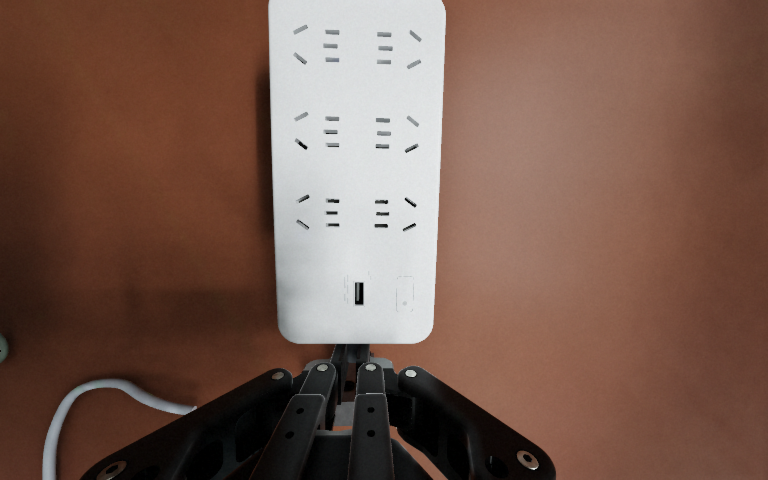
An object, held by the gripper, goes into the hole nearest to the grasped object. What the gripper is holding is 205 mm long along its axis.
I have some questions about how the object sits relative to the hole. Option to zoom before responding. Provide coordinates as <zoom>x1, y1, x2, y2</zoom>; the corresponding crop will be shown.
<zoom>280, 290, 410, 420</zoom>
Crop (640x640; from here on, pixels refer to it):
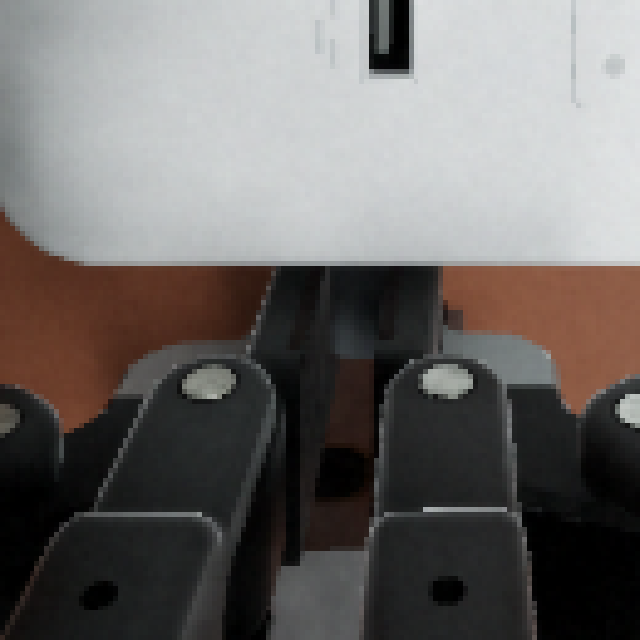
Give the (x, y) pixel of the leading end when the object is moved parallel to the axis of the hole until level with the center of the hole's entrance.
[360, 496]
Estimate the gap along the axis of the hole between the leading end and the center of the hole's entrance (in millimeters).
21.3
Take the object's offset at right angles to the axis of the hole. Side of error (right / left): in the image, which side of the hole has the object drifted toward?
Right
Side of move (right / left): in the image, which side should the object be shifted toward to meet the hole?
Left
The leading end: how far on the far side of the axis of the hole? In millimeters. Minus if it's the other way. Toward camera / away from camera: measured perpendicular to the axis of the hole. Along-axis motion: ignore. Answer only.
-4.6
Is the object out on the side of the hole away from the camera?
No
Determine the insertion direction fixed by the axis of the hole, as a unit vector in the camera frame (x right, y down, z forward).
[-0.03, 0.99, 0.10]
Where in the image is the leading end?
[363, 341]
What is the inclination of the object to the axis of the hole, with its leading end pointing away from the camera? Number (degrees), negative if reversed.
0.6
